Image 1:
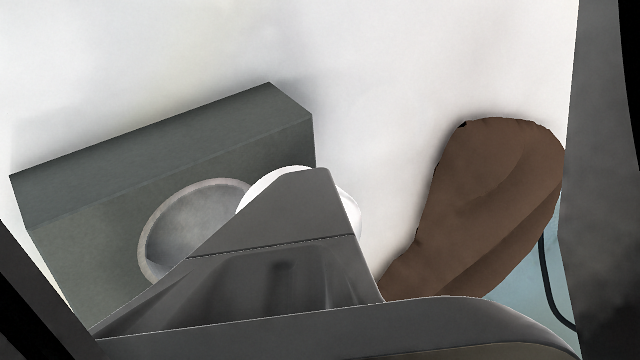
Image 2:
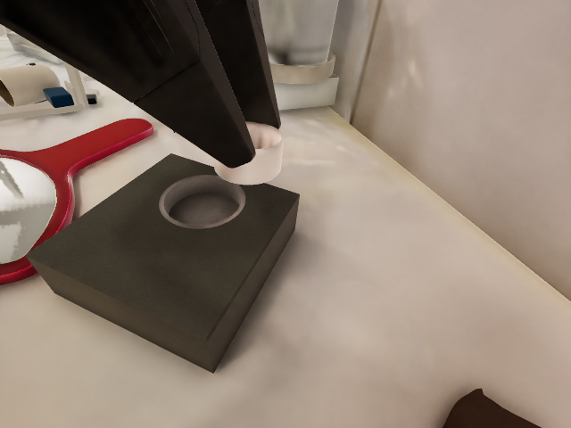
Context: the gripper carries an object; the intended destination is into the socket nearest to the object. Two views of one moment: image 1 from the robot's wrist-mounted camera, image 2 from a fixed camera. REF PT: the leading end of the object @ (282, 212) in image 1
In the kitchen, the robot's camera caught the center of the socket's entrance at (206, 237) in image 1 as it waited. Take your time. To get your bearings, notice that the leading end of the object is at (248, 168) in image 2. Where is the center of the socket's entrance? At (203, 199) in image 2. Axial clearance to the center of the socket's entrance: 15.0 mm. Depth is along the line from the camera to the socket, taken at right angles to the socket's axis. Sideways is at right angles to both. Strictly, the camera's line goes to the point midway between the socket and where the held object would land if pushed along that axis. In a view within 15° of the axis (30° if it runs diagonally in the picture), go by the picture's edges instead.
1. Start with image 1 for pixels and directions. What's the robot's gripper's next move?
Swing the object's back end 5 degrees further from the camera, pivoting on its leading end. Move the object 19.0 mm to the left and 4.4 mm further from the camera. Then slide it straight in.
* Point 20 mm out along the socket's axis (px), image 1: (239, 283)
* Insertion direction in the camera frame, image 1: [-0.56, -0.50, 0.67]
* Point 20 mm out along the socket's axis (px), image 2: (198, 159)
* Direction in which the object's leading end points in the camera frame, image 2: [-0.06, 0.80, 0.60]
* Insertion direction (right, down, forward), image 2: [-0.08, 0.74, 0.67]
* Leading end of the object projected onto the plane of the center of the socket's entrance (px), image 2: (248, 196)
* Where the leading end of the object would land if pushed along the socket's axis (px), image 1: (254, 182)
